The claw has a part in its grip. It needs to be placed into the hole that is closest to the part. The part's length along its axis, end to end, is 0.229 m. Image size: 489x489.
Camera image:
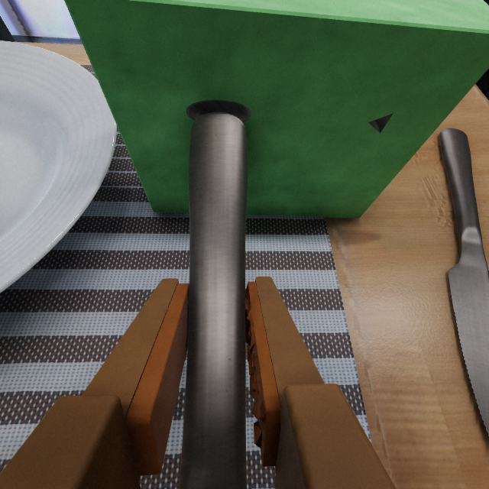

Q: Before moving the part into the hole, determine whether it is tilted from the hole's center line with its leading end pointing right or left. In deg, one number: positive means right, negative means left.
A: -0.9
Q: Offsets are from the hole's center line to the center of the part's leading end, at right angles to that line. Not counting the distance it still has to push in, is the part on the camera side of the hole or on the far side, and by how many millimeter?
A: On the camera side, 0.7 mm.
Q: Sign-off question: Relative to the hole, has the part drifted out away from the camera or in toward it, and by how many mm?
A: In toward the camera, 0.7 mm
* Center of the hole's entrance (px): (218, 113)
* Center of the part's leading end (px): (219, 115)
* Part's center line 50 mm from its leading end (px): (216, 227)
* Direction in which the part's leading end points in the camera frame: [-0.03, -0.88, 0.47]
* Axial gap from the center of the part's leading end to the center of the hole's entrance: 1.9 mm
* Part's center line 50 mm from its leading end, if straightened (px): (213, 228)
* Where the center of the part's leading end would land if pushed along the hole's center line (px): (219, 111)
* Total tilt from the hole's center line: 1.0°
